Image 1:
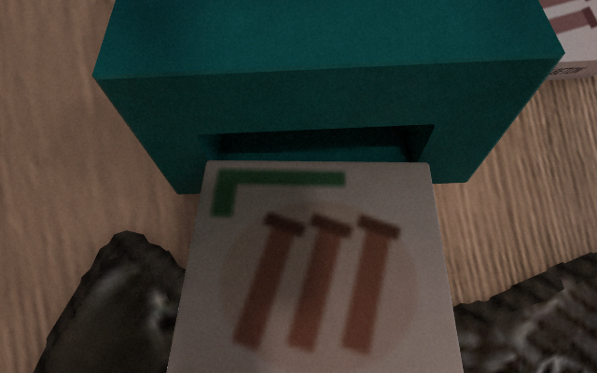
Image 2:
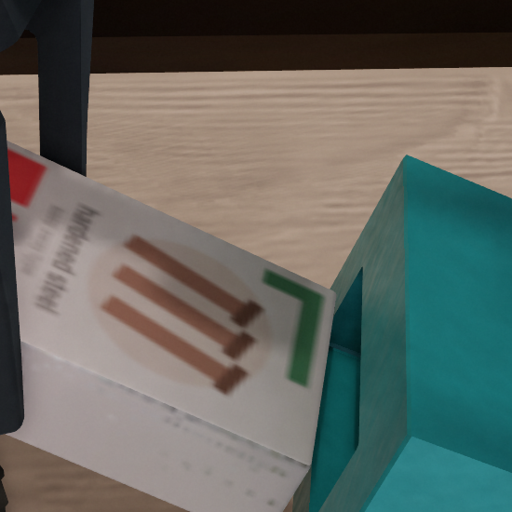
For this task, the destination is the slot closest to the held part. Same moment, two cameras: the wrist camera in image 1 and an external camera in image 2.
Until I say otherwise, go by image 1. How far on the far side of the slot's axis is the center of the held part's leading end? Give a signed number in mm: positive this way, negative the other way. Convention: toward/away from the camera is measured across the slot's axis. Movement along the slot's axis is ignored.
8.9
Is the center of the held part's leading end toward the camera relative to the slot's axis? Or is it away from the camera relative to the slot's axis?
away
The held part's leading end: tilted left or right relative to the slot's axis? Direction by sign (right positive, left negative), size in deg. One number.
3
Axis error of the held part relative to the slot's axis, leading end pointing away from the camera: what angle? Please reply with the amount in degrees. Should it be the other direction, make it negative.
1
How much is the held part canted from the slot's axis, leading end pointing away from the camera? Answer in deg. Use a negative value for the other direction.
1
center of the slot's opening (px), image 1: (314, 154)
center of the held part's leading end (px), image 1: (315, 180)
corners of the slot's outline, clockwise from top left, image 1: (195, 134), (435, 124), (413, 170), (216, 179)
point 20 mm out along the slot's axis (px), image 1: (318, 212)
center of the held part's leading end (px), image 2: (303, 410)
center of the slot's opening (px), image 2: (337, 389)
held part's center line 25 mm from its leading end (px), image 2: (204, 368)
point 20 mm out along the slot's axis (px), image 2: (256, 359)
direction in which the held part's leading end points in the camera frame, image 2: [0.88, 0.41, 0.22]
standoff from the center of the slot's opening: 4.5 mm
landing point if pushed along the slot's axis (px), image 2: (321, 417)
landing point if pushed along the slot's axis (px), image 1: (315, 169)
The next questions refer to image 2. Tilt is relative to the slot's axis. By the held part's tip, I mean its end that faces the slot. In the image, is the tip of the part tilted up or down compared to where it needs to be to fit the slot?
down
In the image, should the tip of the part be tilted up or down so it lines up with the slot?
up
